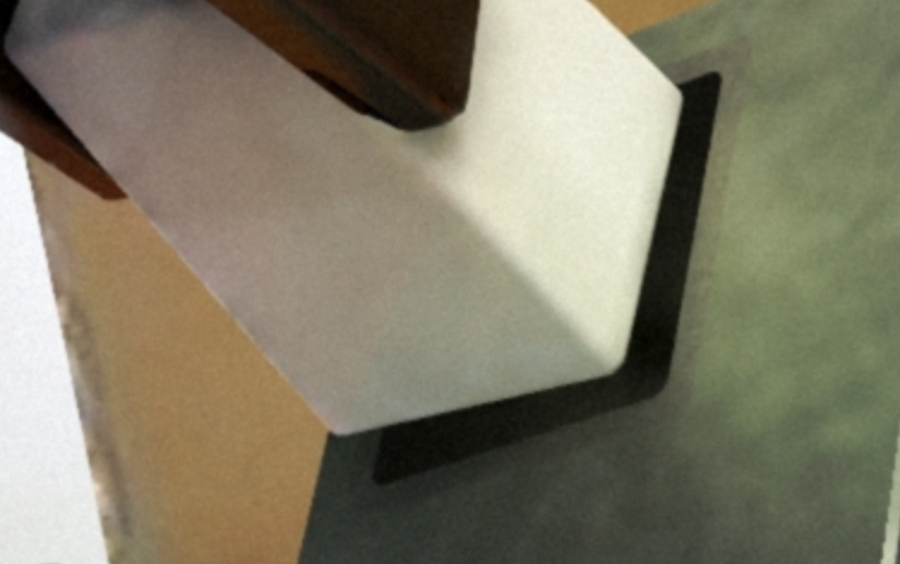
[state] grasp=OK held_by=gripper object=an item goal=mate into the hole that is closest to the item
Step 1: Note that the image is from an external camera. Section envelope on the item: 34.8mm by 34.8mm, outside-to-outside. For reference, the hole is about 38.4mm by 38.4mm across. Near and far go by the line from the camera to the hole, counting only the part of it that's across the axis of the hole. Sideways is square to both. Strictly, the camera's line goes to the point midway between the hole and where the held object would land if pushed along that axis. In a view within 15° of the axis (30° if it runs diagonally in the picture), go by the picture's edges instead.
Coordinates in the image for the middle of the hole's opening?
(545, 279)
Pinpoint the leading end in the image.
(511, 267)
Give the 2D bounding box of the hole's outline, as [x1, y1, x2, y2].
[369, 66, 724, 489]
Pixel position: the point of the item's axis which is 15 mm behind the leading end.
(424, 175)
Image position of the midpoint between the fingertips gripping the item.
(302, 75)
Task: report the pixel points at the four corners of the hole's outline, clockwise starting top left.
(439, 177), (724, 66), (665, 393), (369, 489)
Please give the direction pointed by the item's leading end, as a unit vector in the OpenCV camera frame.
[0.53, 0.56, 0.63]
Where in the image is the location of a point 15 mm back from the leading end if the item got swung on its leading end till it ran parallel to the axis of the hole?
(408, 186)
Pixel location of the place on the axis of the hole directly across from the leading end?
(524, 262)
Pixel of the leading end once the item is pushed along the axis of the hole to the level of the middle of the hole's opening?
(532, 283)
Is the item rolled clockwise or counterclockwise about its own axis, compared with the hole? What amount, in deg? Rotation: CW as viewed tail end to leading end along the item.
0 degrees
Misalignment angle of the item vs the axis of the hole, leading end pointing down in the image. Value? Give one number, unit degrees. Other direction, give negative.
7
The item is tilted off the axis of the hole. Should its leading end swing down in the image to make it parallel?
No
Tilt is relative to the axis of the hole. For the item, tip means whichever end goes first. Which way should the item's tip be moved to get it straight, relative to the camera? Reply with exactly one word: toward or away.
toward
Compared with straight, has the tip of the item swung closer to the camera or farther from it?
farther
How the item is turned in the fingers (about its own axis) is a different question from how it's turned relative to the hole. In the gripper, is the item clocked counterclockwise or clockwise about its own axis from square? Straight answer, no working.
Counterclockwise
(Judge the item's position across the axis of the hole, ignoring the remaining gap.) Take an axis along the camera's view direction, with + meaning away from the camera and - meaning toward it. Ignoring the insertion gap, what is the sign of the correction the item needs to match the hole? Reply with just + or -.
-
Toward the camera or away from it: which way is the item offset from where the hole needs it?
Away
